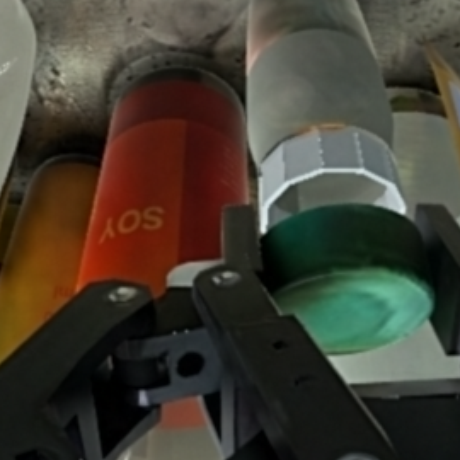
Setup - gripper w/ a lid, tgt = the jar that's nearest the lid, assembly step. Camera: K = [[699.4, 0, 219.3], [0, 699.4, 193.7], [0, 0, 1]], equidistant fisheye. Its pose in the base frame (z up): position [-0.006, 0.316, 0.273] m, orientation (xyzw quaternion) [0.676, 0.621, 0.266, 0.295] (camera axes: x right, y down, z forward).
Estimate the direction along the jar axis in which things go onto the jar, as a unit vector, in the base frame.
[0.00, 0.00, -1.00]
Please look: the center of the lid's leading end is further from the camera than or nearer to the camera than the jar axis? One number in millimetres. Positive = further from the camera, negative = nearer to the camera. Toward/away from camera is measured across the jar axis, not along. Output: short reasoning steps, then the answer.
Leading end at (336,254), jar at (333,219)
Gap along the axis ≈ 11.6 mm
Pushed straight on, it lands at (331,218)
Its miss has a component of 1.5 px nearer to the camera
Scale that way ≈ 2.62 px/mm
Offset = 1.5 / 2.62 = 0.6 mm
Answer: -0.6
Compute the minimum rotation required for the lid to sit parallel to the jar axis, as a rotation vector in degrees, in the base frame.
[1, -4, 0]
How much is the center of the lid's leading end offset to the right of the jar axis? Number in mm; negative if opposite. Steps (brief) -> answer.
Leading end at (336,254), jar at (333,219)
Gap along the axis ≈ 11.6 mm
Pushed straight on, it lands at (331,218)
Its miss has a component of 0.9 px to the left
Scale that way ≈ 4.01 px/mm
Offset = 0.9 / 4.01 = 0.2 mm
Answer: -0.2
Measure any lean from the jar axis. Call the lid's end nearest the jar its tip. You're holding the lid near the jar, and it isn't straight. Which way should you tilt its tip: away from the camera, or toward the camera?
away
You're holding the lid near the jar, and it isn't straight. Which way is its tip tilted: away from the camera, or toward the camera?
toward
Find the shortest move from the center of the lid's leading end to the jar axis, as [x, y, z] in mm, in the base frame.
[0.5, 0.3, 0.0]
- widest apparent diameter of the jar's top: 145 px
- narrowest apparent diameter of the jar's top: 95 px
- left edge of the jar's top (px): (260,228)
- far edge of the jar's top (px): (338,263)
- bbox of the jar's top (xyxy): [260, 167, 404, 263]
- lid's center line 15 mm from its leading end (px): (343,309)
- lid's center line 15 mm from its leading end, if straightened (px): (343,306)
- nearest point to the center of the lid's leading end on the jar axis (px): (337,255)
